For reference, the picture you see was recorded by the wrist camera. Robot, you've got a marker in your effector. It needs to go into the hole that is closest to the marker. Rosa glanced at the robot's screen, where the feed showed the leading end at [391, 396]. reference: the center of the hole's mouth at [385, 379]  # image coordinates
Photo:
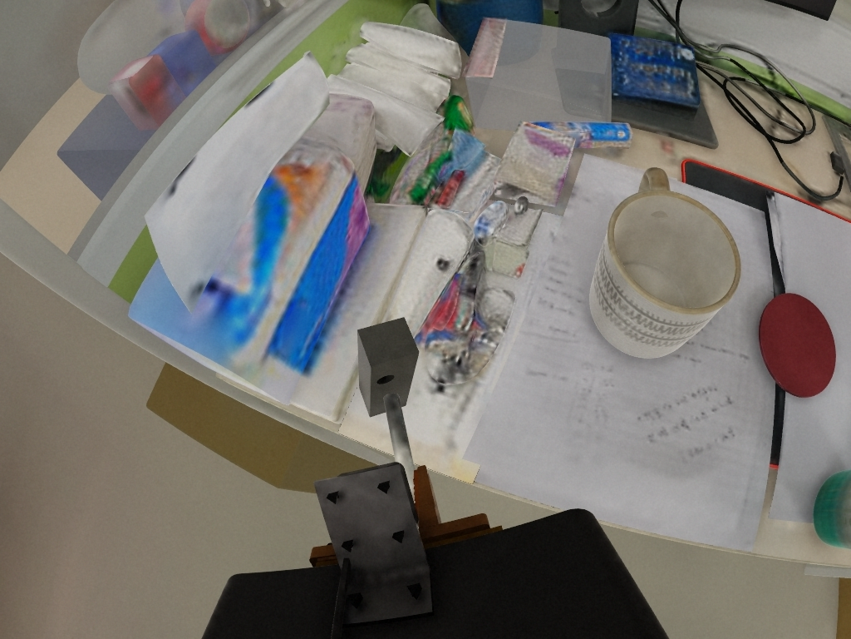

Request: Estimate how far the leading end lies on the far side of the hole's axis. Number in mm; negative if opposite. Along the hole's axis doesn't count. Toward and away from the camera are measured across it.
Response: 2.4
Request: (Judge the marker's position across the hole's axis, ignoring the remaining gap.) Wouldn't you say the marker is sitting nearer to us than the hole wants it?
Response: No
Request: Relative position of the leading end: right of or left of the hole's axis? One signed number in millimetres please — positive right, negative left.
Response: -0.5
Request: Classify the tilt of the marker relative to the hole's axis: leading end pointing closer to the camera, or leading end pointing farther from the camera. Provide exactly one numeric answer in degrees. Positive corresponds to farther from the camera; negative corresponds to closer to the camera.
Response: 9
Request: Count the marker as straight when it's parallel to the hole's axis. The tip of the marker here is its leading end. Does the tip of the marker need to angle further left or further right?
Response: Further left
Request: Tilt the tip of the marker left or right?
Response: Left
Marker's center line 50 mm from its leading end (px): [408, 481]
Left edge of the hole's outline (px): [376, 382]
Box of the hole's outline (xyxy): [376, 375, 394, 384]
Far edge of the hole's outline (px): [386, 382]
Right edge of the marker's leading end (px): [398, 394]
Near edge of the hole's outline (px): [384, 376]
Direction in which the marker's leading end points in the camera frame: [-0.21, -0.78, 0.59]
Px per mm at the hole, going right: 1.8
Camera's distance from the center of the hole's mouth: 23.8 cm
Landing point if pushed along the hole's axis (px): [385, 381]
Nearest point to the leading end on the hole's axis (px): [391, 394]
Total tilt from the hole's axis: 12°
